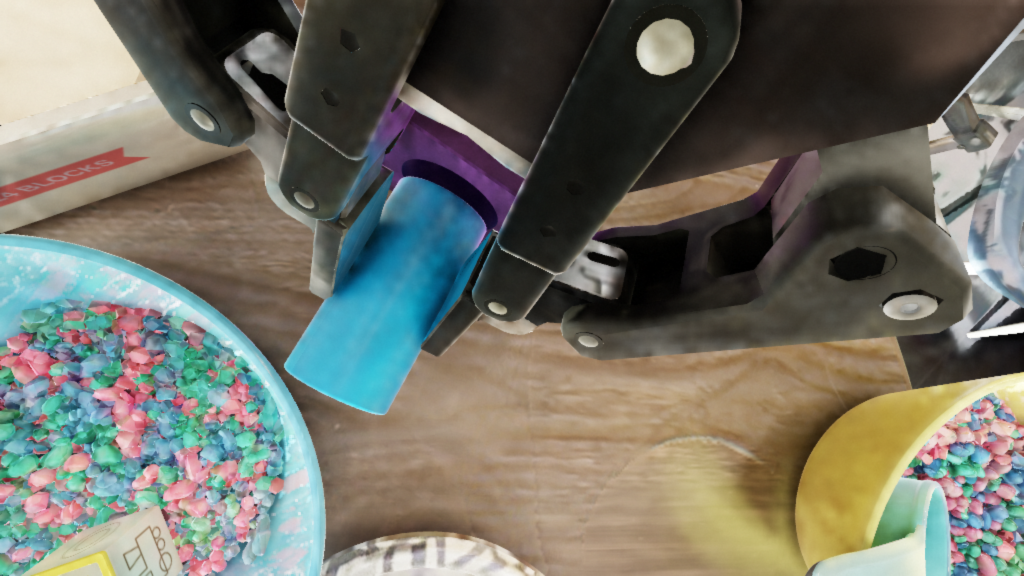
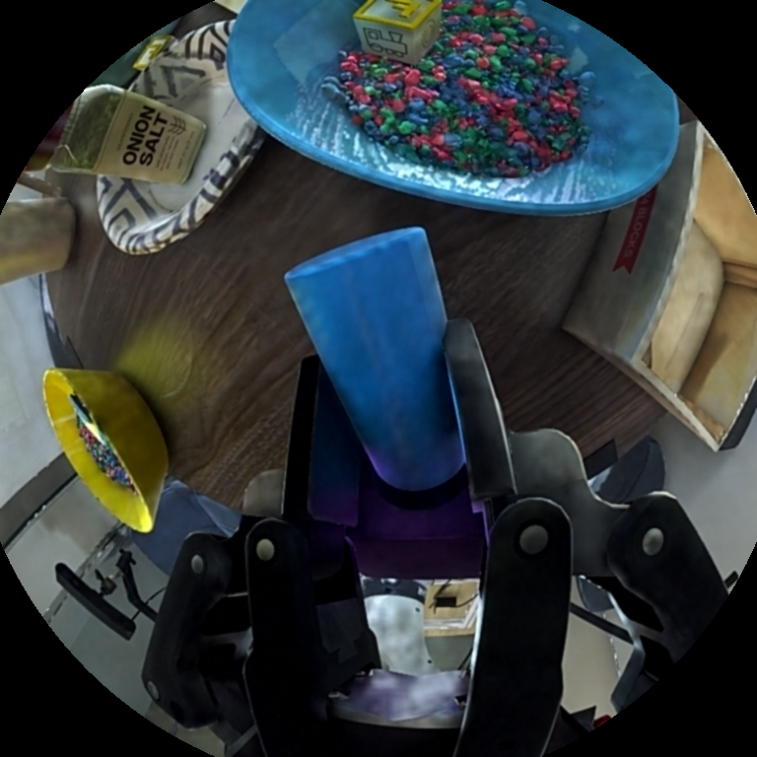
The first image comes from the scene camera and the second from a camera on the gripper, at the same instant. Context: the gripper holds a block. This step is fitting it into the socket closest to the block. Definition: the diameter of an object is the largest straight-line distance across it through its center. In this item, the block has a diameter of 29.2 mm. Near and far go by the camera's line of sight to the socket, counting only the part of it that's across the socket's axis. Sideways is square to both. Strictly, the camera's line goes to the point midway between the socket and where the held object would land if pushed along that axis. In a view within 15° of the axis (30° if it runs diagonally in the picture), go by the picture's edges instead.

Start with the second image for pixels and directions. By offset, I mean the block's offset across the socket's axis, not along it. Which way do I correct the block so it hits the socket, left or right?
left
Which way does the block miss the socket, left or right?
right
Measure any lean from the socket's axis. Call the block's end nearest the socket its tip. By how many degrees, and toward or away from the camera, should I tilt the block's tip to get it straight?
3 degrees, away from the camera.
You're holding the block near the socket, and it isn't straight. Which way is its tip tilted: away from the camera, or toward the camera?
toward
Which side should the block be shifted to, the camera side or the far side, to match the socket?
The camera side, 2.8 mm.
